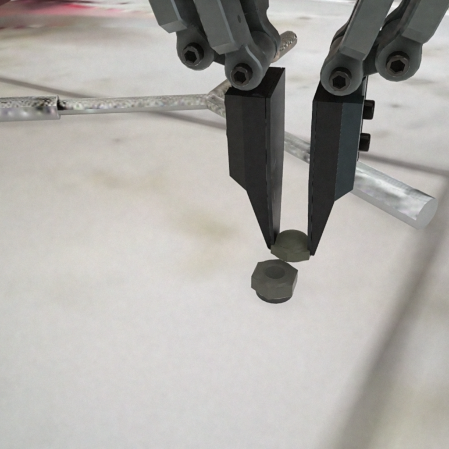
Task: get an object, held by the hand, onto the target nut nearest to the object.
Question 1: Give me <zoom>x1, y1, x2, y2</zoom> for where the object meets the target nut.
<zoom>230, 210, 360, 340</zoom>
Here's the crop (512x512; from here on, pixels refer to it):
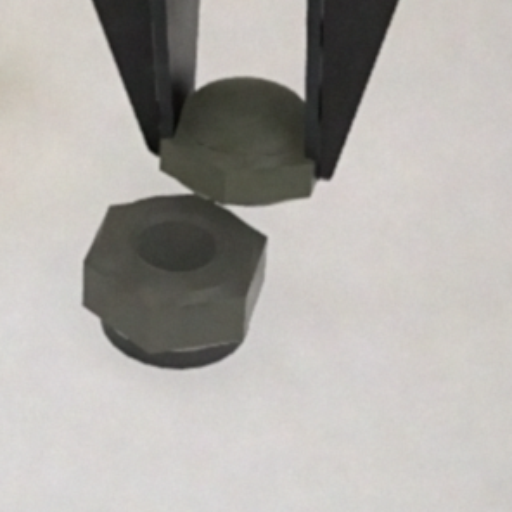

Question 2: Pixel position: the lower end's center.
(243, 170)

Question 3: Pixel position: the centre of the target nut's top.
(177, 241)

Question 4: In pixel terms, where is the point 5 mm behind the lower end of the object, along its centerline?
(247, 119)

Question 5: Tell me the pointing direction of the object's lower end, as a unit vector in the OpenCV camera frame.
[-0.01, 0.89, 0.45]

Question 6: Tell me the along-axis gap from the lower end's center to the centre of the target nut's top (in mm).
3.0 mm

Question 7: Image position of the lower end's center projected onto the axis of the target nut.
(179, 212)

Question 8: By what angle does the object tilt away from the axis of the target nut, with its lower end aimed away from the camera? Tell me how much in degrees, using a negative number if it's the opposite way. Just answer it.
-7

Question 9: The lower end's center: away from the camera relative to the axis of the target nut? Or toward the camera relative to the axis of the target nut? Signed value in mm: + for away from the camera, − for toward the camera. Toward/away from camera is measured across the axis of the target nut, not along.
+6.5

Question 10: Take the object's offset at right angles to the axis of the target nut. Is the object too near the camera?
No
